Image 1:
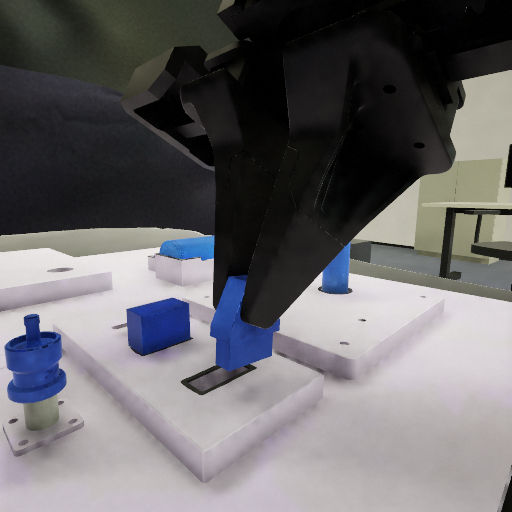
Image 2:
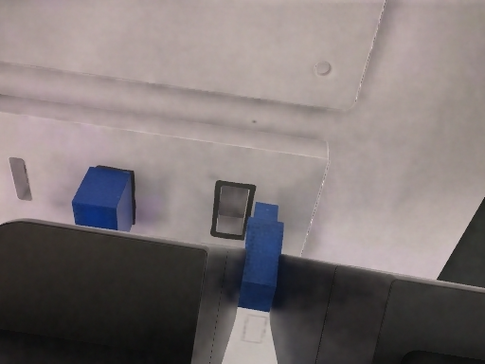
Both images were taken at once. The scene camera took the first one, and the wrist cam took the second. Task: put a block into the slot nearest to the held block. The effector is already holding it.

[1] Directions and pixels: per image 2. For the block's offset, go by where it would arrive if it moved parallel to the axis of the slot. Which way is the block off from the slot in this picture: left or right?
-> right
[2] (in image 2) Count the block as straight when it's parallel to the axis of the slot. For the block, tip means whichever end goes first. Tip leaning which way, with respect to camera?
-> Away from the camera.
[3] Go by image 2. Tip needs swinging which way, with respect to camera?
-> Toward the camera.
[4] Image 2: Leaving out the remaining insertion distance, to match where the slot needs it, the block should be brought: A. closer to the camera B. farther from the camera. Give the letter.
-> B
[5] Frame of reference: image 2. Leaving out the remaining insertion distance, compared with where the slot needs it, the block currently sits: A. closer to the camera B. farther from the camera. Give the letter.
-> A
